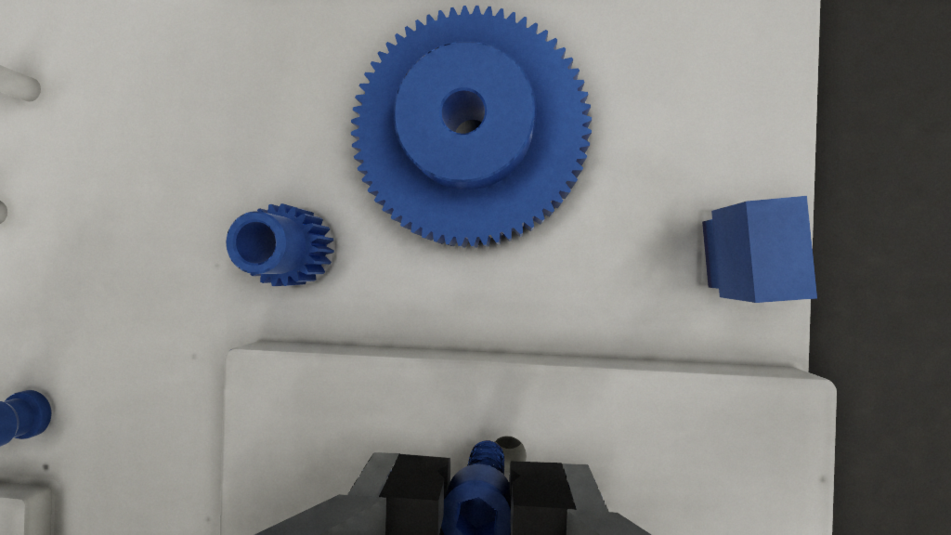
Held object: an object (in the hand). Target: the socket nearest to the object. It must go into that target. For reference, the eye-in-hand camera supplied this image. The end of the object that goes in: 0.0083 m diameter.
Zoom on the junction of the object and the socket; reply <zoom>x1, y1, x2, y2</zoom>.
<zoom>410, 375, 570, 535</zoom>
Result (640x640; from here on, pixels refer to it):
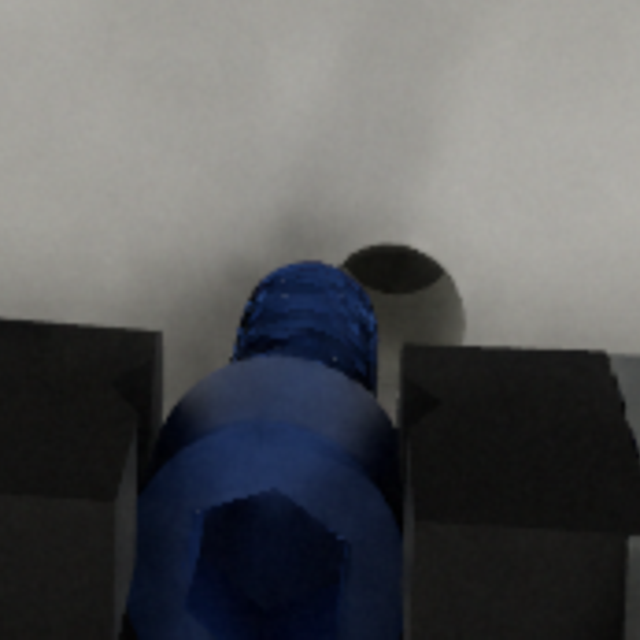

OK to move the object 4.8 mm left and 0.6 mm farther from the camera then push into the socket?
Not yet. That move goes the wrong way. Tilt the object's back end 4 deg farther from the camera, pivoting on its leading end. Shift the object 4.8 mm right and 0.6 mm farther from the camera. Then slide it straight in.
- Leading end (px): x=310, y=328
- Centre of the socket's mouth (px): x=391, y=318
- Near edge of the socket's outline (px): x=398, y=246
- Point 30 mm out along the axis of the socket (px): x=375, y=611
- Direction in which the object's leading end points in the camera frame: [0.10, 0.07, 0.99]
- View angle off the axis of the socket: 24 deg
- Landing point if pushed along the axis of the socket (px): x=315, y=297
